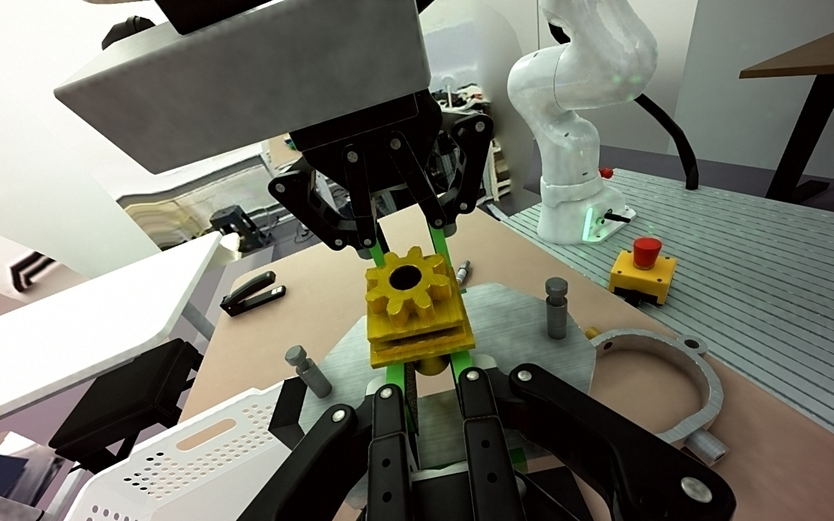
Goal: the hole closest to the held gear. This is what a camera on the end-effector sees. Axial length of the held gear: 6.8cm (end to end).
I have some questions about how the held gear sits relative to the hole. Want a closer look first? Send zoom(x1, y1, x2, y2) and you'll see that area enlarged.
zoom(280, 210, 530, 460)
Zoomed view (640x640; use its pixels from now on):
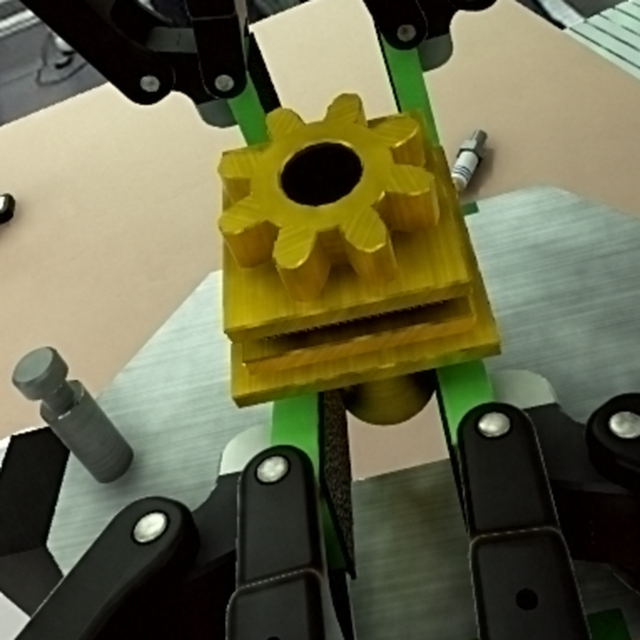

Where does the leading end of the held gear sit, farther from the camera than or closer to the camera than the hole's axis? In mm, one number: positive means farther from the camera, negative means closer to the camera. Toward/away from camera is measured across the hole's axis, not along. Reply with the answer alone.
-2.7

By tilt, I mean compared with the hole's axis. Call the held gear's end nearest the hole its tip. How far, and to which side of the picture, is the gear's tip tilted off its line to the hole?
2° to the left

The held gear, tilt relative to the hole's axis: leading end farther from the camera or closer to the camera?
Farther

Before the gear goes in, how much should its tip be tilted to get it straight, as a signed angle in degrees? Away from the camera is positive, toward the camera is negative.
-12°
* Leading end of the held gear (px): [386, 375]
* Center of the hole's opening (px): [401, 391]
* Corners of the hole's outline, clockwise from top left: [319, 346], [463, 310], [500, 445], [327, 486]
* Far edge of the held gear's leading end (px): [369, 332]
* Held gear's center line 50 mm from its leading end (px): [342, 240]
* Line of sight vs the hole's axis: 37 deg
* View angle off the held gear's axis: 27 deg
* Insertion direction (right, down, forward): [0.27, 0.79, 0.55]
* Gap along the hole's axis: 10.4 mm
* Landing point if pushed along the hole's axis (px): [397, 403]
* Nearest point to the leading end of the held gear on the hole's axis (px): [389, 362]
